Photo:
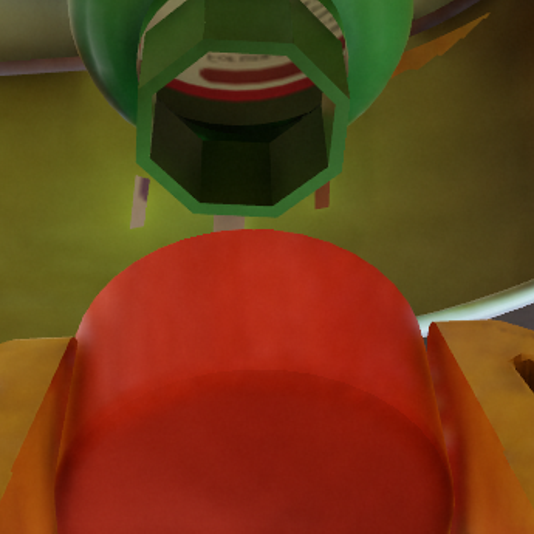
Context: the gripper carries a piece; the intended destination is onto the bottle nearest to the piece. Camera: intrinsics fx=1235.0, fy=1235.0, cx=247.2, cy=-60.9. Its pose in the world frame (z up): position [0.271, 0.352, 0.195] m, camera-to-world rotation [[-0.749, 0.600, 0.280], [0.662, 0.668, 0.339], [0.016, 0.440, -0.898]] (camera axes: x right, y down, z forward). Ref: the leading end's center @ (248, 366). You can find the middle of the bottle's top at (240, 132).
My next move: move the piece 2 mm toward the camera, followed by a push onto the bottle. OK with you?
Yes. It's already straight, so go ahead.

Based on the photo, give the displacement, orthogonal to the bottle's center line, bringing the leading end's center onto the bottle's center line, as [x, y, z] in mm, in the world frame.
[-0.8, -1.3, 0.0]

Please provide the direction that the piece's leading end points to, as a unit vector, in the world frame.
[0.01, 0.00, -1.00]

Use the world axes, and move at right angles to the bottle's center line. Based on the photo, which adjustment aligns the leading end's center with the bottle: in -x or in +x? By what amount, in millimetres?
-x, 1 mm

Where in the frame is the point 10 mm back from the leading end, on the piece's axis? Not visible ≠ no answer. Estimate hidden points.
(251, 471)

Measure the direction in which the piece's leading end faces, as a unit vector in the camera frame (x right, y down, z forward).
[-0.02, -0.43, 0.90]

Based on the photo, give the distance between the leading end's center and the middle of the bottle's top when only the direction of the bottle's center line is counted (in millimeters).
29 mm

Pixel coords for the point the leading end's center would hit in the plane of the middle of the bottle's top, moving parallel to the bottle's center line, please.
(243, 145)

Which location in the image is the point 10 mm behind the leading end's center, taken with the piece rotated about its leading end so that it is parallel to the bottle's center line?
(251, 472)

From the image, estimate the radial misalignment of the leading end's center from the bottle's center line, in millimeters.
2 mm
